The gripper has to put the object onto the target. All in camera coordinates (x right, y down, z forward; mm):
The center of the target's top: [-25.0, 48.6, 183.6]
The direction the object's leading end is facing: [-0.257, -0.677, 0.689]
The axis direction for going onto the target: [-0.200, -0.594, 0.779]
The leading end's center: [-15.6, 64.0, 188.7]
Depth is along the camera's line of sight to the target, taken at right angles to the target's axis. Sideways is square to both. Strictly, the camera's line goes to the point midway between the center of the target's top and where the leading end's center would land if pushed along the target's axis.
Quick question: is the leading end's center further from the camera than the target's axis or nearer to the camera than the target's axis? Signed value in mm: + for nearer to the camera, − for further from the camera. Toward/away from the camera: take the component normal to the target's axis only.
-16
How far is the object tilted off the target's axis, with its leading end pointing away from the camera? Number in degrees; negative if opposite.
-7
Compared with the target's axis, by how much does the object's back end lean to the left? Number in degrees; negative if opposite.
-3
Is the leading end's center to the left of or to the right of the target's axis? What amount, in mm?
right, 8 mm
